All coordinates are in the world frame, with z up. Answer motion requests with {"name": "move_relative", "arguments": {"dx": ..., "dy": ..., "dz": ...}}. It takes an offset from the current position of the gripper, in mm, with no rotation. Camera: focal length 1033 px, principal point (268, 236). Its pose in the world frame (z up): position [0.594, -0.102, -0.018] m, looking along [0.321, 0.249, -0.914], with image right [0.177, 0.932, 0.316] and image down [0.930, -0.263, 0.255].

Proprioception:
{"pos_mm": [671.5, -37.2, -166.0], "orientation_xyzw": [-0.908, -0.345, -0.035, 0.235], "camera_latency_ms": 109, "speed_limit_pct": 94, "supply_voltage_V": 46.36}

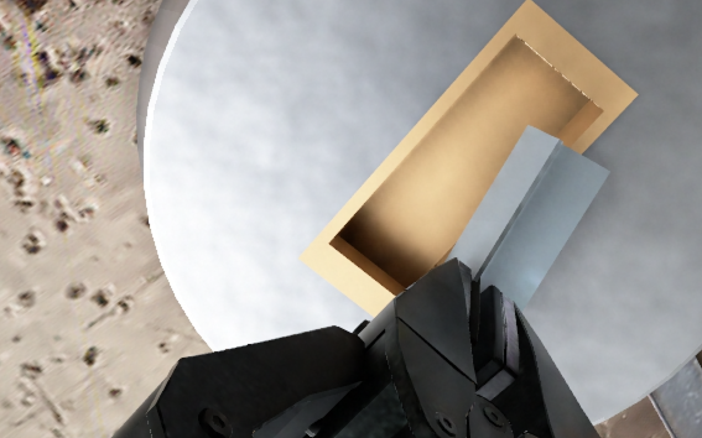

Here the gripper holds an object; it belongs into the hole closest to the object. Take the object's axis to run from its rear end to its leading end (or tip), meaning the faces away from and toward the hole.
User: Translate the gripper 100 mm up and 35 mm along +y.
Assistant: {"name": "move_relative", "arguments": {"dx": 0.0, "dy": 35.0, "dz": 100.0}}
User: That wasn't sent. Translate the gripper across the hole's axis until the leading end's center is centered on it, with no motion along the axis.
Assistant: {"name": "move_relative", "arguments": {"dx": -11.7, "dy": -2.7, "dz": -1.0}}
